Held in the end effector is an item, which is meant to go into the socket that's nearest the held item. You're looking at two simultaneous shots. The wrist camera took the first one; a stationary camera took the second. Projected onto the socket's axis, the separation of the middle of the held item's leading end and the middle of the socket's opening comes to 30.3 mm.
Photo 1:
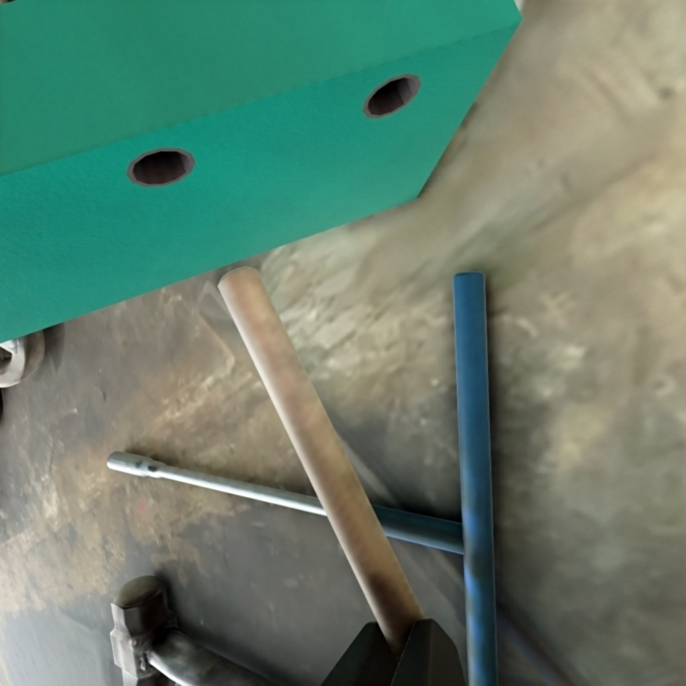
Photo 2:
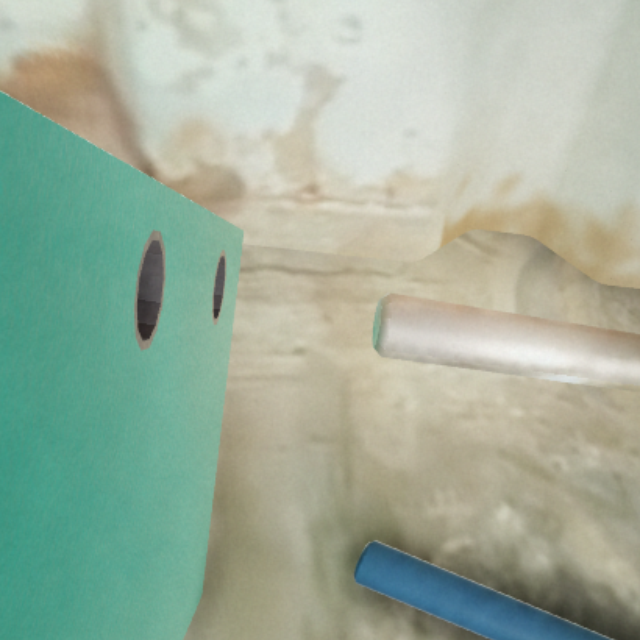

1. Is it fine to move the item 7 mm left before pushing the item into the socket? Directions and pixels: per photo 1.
Not yet. Swing the item's back end 4° left, pivoting on its leading end. Then make that move, and push it straight in.
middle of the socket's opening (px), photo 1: (161, 168)
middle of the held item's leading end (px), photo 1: (235, 274)
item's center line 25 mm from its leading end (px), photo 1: (281, 369)
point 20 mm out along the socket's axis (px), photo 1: (190, 244)
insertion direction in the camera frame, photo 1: [-0.37, -0.92, 0.08]
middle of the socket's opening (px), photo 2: (151, 290)
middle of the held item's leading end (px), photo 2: (376, 323)
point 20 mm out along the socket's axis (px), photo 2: (305, 314)
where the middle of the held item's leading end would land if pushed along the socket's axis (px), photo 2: (163, 290)
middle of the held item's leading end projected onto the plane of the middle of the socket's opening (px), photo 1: (191, 159)
